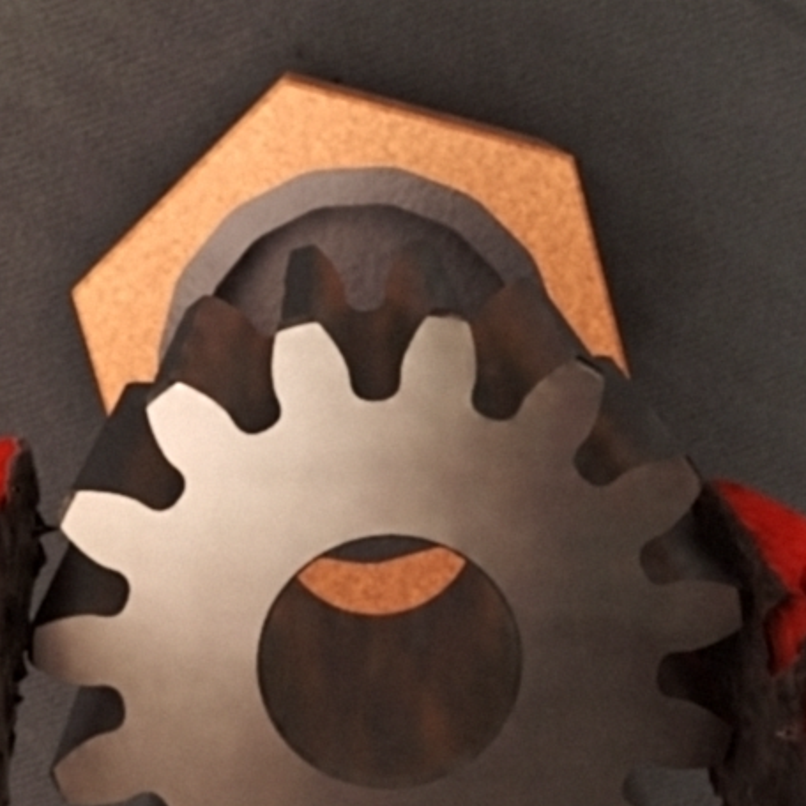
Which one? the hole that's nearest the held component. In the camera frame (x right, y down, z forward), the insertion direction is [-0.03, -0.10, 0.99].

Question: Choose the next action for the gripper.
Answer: Shift the held component 1 mm to the right and 10 mm toward the bottom of the picture. Then guide it straight in.
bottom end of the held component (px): (376, 516)
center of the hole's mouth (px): (361, 366)
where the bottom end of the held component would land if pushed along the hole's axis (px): (351, 296)
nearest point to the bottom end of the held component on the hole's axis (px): (394, 640)
